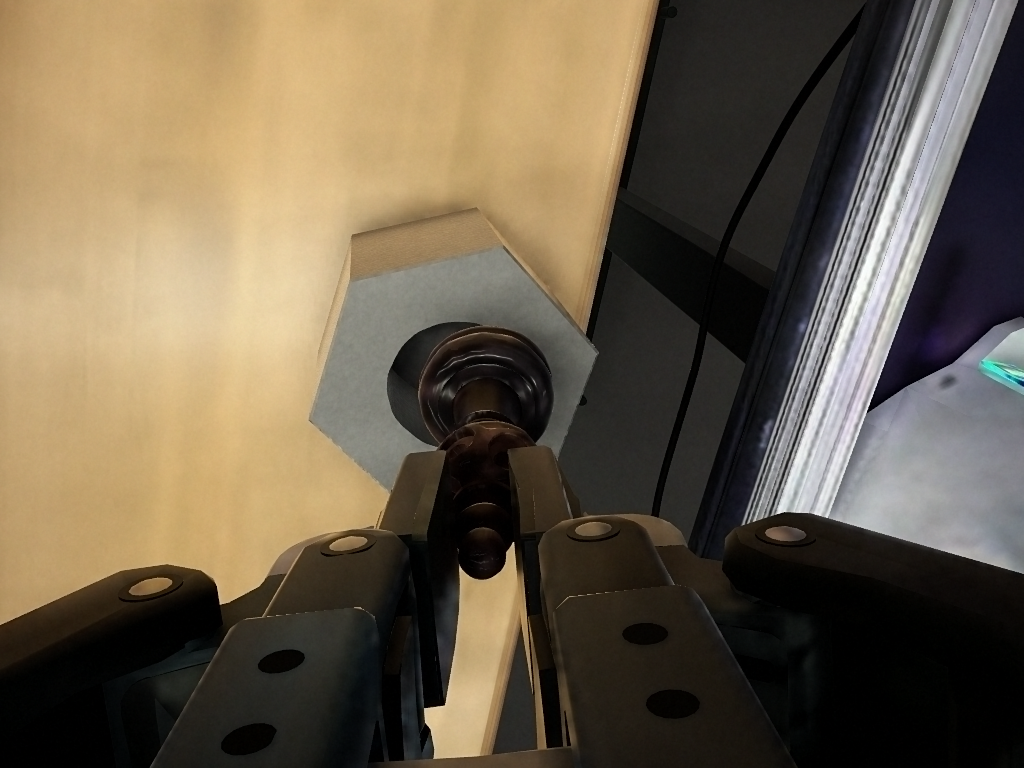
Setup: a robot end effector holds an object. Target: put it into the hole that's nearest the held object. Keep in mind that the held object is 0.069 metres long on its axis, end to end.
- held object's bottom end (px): (486, 386)
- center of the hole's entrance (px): (455, 386)
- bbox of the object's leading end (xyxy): [420, 323, 552, 446]
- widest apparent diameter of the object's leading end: 132 px
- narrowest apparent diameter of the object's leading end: 122 px
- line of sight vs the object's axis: 22°
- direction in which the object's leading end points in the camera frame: [-0.02, -0.37, 0.93]
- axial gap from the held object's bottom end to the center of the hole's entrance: 16.7 mm
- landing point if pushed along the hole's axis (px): (477, 360)
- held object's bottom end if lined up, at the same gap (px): (463, 414)
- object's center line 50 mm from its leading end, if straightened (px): (526, 494)

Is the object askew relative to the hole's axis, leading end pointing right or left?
right

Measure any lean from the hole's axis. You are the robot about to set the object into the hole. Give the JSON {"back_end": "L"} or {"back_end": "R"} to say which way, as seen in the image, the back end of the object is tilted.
{"back_end": "L"}

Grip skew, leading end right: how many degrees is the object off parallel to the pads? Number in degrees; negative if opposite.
1

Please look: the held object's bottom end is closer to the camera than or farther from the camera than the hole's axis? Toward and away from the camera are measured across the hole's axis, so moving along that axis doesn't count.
closer
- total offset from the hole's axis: 7.9 mm
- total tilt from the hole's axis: 8°
